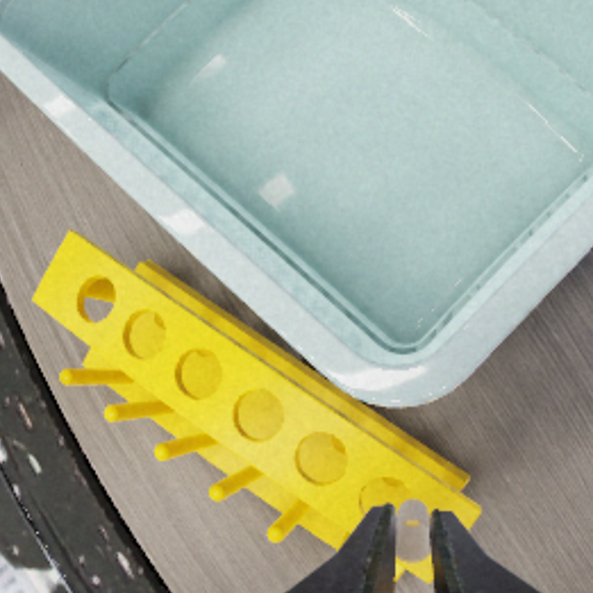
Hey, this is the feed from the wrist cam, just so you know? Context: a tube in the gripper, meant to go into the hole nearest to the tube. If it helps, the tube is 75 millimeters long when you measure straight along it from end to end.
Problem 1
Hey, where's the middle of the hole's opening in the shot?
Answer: (386, 502)

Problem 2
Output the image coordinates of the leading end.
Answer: (413, 512)

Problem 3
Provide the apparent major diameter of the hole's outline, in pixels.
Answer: 53 px

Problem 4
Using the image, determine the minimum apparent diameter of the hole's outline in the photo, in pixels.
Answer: 52 px

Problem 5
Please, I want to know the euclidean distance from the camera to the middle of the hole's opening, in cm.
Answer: 23.1 cm

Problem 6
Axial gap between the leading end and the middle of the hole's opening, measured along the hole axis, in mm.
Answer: Can't tell exactly from nearly end-on: probably 4 to 28 mm. A look from the side would help.

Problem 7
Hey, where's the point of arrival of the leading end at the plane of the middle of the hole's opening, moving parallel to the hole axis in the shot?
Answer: (413, 507)

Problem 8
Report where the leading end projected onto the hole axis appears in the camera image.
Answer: (384, 507)

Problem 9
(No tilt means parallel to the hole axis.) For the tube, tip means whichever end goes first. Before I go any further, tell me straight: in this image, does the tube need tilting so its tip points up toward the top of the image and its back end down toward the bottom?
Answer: Yes

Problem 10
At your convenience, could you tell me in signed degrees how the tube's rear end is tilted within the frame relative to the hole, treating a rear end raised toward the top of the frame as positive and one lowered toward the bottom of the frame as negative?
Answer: +8°

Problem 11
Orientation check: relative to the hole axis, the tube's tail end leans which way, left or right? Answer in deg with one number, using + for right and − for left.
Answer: 1

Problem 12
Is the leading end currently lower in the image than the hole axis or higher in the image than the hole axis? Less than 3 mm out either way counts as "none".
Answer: none

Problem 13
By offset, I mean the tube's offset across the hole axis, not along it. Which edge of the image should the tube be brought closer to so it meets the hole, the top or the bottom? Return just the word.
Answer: top
